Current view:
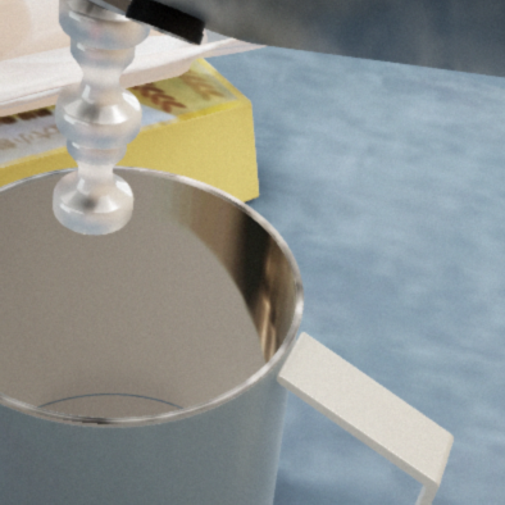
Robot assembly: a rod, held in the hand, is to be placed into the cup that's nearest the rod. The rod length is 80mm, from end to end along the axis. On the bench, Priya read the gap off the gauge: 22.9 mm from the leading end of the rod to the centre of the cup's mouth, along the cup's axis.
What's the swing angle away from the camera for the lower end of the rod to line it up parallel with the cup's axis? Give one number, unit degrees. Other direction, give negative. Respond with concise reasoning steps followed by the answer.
Lower end at [92, 212]
30 mm back along its center line: [102, 42]
If it were straight, that would be at [96, 41]
The difference has a component of 0.9 px towards the camera
At about 3.84 px/mm, that's 0.9 / 3.84 = 0.2 mm
Its back end leans asin(0.2 / 30) = 0° that way
Answer: 0
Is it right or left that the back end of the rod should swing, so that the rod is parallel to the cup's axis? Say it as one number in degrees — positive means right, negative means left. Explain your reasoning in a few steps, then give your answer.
Lower end at [92, 212]
30 mm back along its center line: [102, 42]
If it were straight, that would be at [96, 41]
The difference has a component of 5.9 px right
At about 7.91 px/mm, that's 5.9 / 7.91 = 0.7 mm
Its back end leans asin(0.7 / 30) = 1° that way, so its lower end points left
Answer: -1
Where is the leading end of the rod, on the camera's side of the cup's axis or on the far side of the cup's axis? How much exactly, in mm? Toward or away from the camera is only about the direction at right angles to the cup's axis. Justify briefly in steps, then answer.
Lower end at [92, 212], cup at [121, 276]
Gap along the axis ≈ 22.9 mm
Pushed straight in, it lands at [90, 316]
Its miss has a component of 40.4 px towards the camera
Scale that way ≈ 4.07 px/mm
Offset = 40.4 / 4.07 = 9.9 mm
Answer: camera's side, 9.9 mm
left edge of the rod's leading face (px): [52, 210]
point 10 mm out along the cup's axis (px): [124, 234]
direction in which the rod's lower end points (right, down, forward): [-0.26, 0.74, 0.63]
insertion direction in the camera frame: [-0.23, 0.74, 0.63]
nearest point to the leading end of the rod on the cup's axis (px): [127, 175]
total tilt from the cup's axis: 2°
